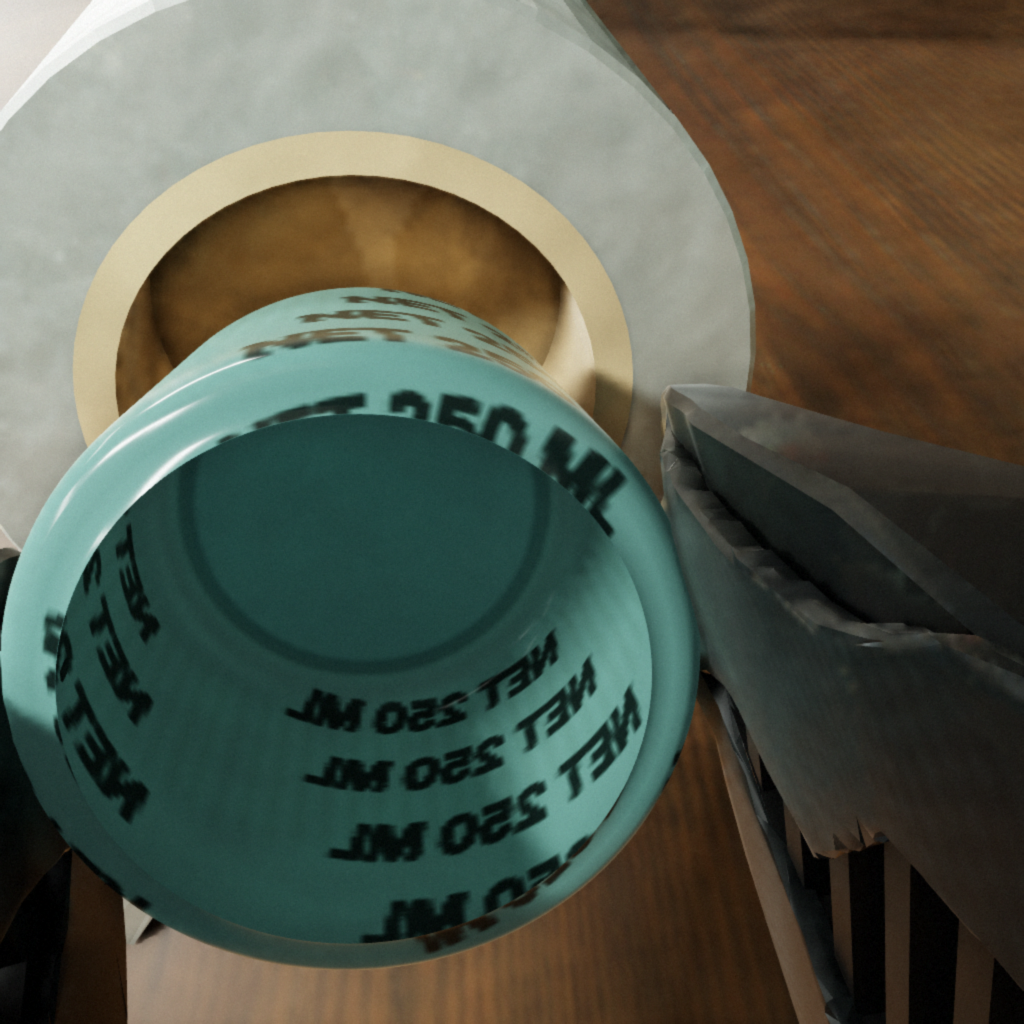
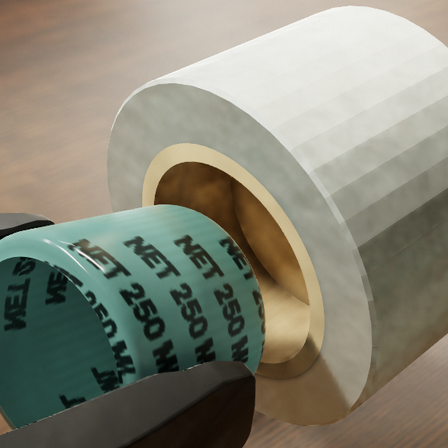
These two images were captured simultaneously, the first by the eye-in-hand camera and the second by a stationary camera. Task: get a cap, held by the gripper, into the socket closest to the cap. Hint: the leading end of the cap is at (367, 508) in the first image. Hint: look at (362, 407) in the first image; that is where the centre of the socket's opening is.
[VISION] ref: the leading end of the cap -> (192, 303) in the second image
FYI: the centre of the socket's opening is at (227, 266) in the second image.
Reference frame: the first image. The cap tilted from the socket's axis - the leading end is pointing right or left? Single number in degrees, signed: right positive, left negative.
1
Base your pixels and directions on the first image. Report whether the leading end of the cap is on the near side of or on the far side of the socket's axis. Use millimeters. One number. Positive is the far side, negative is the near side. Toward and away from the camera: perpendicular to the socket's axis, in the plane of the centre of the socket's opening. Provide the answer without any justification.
4.4
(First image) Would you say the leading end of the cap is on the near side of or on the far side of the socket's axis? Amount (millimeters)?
Far side, 4.4 mm
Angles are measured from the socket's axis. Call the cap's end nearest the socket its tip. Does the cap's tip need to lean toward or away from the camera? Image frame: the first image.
It needs to lean toward the camera.
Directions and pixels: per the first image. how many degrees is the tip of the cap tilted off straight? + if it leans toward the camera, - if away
-17°
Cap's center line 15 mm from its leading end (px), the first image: (365, 590)
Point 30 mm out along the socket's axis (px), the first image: (369, 706)
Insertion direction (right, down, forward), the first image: [-0.12, -0.59, 0.80]
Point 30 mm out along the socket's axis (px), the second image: (65, 364)
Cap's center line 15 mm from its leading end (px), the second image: (120, 331)
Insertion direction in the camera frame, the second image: [0.65, -0.48, 0.59]
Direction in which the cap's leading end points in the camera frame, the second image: [0.54, -0.28, 0.80]
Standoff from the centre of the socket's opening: 6.5 mm
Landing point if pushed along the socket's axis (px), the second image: (223, 284)
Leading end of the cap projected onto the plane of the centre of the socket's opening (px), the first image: (366, 457)
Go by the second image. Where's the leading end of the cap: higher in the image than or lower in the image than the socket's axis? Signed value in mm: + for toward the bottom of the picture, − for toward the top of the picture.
1.9
